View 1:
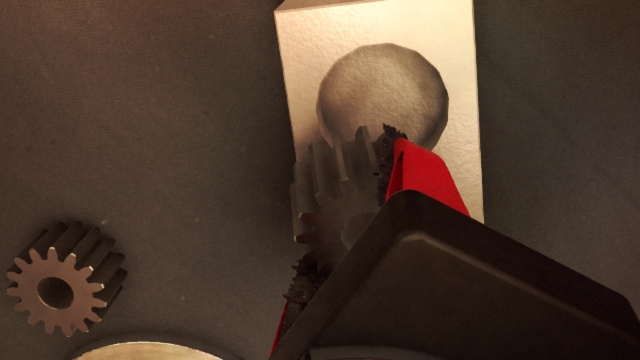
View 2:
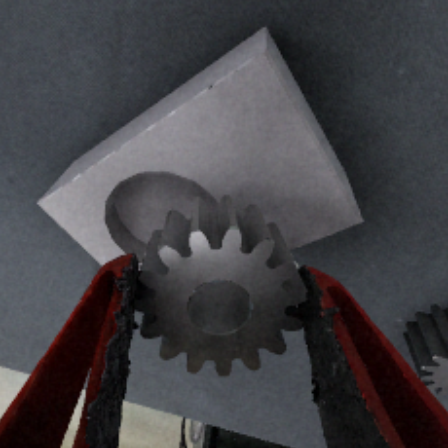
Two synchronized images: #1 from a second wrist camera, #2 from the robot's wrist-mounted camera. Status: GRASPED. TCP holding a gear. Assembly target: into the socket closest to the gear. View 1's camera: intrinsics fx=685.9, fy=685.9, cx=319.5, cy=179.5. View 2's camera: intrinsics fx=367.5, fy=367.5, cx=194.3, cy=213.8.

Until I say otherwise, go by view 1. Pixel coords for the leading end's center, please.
(356, 181)
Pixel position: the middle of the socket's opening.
(381, 109)
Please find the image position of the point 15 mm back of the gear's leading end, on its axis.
(362, 211)
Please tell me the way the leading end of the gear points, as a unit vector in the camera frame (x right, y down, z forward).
[-0.09, -0.59, 0.80]
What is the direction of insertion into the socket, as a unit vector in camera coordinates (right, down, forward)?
[0.10, -0.38, 0.92]
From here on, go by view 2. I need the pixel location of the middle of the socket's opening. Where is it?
(164, 226)
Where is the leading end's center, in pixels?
(215, 260)
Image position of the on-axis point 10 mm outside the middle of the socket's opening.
(157, 244)
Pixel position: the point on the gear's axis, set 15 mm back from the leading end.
(218, 286)
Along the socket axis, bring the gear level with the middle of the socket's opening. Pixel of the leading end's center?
(221, 225)
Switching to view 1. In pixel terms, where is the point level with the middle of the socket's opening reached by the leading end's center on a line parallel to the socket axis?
(358, 161)
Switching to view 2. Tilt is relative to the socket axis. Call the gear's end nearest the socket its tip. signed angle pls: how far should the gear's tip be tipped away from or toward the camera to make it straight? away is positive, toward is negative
-17°
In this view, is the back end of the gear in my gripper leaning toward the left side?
No
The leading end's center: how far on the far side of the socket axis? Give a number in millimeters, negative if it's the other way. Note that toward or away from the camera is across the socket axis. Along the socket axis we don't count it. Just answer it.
-6.4
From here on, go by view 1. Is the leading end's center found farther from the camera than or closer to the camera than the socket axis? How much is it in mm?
19.3 mm farther
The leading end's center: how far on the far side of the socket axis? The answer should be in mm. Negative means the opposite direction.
19.3
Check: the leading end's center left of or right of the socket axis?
Left
